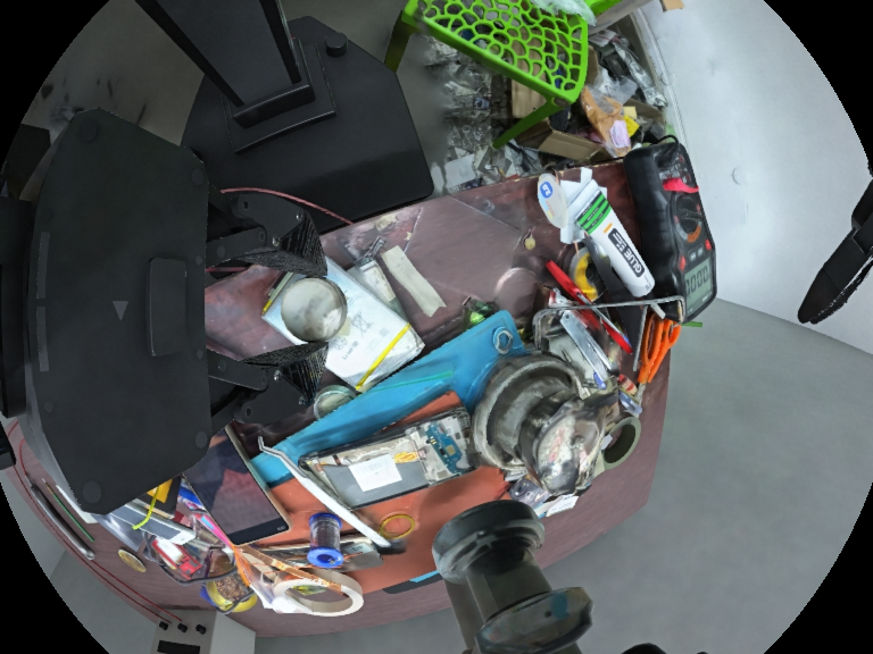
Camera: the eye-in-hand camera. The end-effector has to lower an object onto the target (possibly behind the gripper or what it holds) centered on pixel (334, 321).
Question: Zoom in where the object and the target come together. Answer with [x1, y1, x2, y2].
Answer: [190, 170, 480, 460]
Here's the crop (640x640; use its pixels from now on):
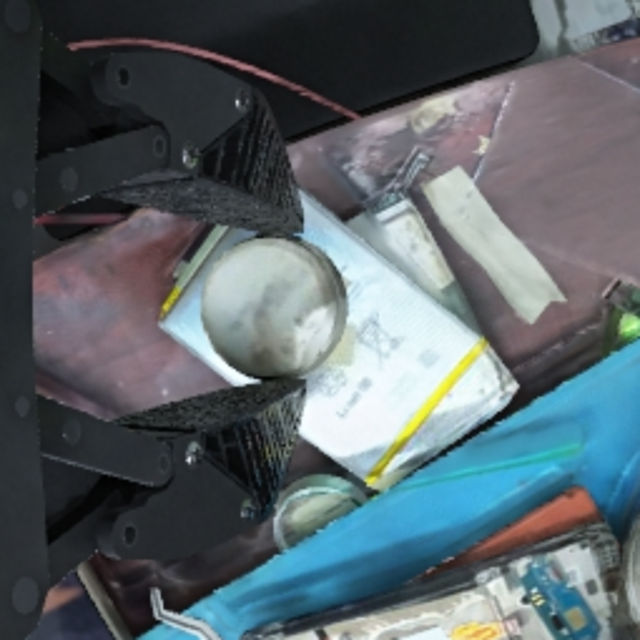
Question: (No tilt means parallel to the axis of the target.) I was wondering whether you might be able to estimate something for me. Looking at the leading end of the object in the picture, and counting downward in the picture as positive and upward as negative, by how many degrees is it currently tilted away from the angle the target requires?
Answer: +13°
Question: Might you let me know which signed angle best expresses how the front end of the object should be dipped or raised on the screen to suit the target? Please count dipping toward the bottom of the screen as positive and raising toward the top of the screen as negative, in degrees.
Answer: -13°
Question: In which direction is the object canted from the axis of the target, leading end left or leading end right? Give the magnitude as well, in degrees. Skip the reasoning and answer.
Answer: Left, 1°
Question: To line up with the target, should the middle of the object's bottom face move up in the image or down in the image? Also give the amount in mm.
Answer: Down, 15.5 mm
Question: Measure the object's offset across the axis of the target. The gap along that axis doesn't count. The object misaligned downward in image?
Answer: No
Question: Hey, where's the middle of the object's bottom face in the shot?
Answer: (277,307)
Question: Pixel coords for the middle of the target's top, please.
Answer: (319,333)
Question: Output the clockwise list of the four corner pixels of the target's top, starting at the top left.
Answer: (275,165), (487,342), (364,482), (155,325)
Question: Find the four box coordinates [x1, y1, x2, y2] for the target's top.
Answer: [155, 165, 487, 482]
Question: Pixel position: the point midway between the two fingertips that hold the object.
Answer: (293,306)
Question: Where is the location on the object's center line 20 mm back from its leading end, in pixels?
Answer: (268,307)
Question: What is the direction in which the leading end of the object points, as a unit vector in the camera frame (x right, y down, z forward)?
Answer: [-0.25, -0.05, 0.97]
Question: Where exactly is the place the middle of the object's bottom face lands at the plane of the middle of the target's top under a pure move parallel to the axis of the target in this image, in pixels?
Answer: (287,290)
